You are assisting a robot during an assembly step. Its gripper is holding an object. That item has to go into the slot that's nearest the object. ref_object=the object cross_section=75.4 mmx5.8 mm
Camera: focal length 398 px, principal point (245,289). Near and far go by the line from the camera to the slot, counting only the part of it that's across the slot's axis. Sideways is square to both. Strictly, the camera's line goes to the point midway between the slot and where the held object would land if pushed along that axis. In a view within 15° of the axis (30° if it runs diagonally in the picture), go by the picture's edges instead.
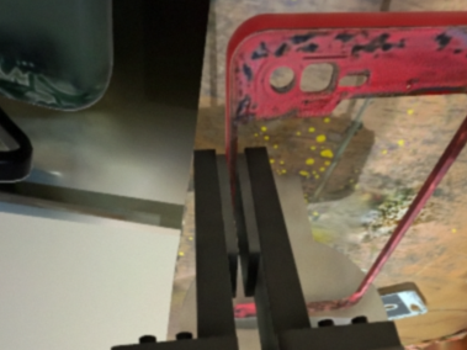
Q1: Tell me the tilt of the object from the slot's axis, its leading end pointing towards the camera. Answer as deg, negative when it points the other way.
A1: 2.3
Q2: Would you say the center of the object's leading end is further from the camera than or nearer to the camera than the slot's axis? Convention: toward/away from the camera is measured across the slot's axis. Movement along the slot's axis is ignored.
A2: further
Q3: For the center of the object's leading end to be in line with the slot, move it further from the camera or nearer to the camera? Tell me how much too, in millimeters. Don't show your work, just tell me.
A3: 8.2 mm nearer
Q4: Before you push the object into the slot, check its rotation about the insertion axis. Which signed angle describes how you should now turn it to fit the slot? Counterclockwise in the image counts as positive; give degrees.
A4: -7.8°
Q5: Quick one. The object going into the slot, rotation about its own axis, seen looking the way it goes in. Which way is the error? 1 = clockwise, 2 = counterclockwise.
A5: 2
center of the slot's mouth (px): (285,323)
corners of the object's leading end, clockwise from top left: (232,309), (345,300), (348,309), (233,319)
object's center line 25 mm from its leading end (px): (297,289)
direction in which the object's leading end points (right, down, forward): [-0.05, 0.47, 0.88]
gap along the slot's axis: 1.7 mm
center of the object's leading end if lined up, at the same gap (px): (285,322)
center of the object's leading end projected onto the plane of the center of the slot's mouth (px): (290,310)
